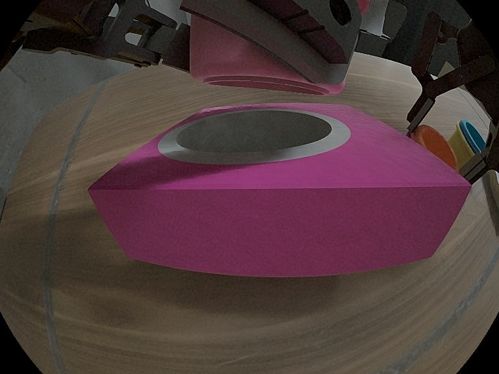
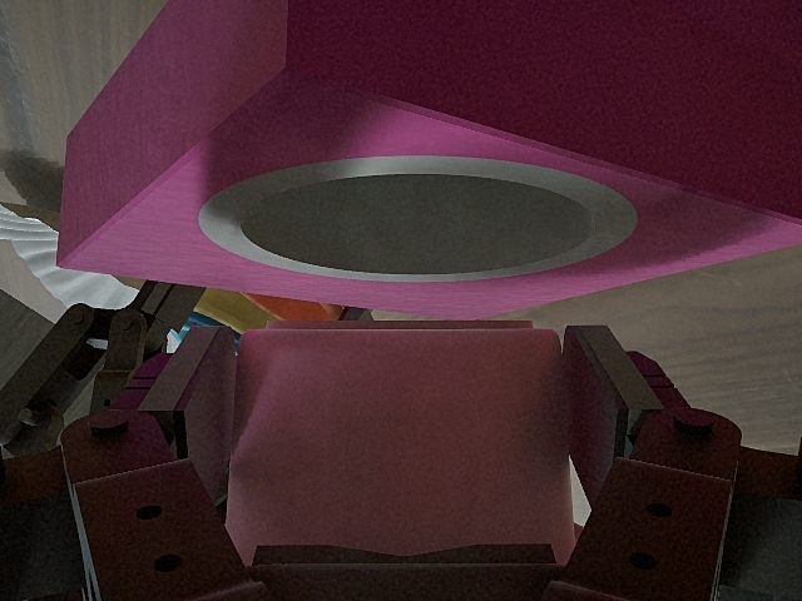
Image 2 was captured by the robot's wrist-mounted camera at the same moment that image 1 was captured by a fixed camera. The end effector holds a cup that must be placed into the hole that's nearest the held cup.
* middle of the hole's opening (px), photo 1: [253, 123]
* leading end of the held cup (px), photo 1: [266, 86]
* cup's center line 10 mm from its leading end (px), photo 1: [268, 62]
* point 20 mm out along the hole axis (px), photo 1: [249, 75]
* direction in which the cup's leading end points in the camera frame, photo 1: [-0.07, 0.89, 0.45]
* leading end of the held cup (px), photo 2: [399, 320]
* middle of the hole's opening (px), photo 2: [417, 234]
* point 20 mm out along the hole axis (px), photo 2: [417, 343]
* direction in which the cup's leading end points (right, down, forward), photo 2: [0.00, -1.00, 0.03]
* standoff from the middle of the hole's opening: 14.9 mm
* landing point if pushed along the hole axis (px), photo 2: [400, 242]
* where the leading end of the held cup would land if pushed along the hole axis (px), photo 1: [268, 122]

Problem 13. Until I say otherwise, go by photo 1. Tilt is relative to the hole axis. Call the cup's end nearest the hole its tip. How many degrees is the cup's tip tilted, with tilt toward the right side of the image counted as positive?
-8.7°

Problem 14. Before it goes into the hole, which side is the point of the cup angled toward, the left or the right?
It's angled toward the left.

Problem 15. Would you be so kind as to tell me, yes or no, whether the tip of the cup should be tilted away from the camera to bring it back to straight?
Yes

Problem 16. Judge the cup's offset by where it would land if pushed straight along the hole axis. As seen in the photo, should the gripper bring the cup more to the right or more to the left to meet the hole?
It should bring it more to the left.

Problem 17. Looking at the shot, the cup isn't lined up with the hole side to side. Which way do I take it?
Left

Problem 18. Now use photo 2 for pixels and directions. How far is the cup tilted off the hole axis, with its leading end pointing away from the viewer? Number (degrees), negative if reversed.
-10.2

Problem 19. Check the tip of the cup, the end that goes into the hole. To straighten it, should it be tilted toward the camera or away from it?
Away from it
